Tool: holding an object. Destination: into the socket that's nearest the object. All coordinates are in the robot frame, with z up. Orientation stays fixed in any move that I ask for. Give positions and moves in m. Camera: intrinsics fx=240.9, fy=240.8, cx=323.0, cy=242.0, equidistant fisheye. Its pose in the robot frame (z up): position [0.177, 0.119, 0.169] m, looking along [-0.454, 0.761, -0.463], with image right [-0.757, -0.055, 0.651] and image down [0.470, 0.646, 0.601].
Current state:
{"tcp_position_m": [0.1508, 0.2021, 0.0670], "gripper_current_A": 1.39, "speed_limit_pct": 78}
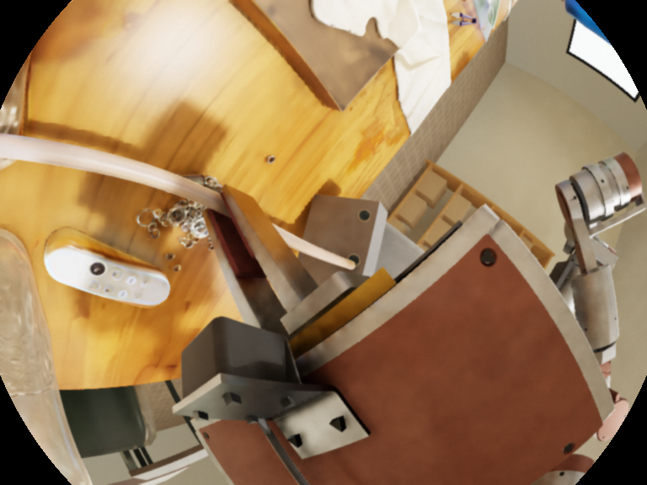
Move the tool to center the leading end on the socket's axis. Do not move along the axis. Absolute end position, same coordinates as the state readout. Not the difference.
[0.1470, 0.1989, 0.0644]
